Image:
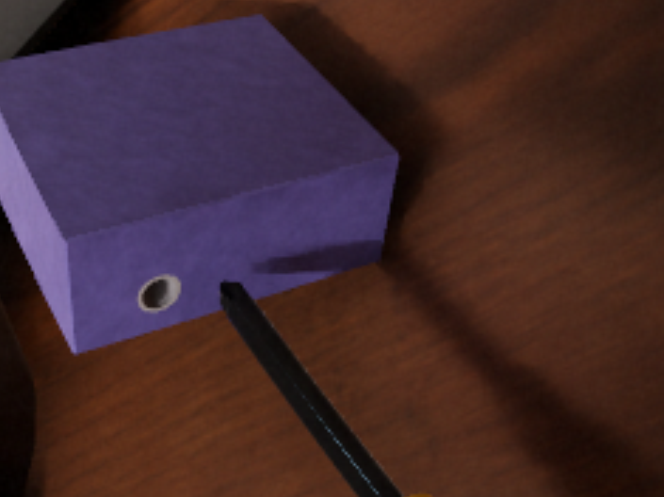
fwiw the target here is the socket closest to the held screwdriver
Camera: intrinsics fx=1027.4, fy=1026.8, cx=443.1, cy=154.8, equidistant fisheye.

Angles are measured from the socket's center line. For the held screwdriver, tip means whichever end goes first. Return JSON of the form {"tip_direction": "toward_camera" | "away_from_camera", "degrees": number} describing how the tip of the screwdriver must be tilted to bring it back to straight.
{"tip_direction": "away_from_camera", "degrees": 2}
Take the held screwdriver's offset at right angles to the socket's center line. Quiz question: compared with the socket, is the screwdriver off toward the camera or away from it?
Away from it
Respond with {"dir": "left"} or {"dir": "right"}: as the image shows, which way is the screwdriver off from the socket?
{"dir": "right"}
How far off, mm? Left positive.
-9.0 mm
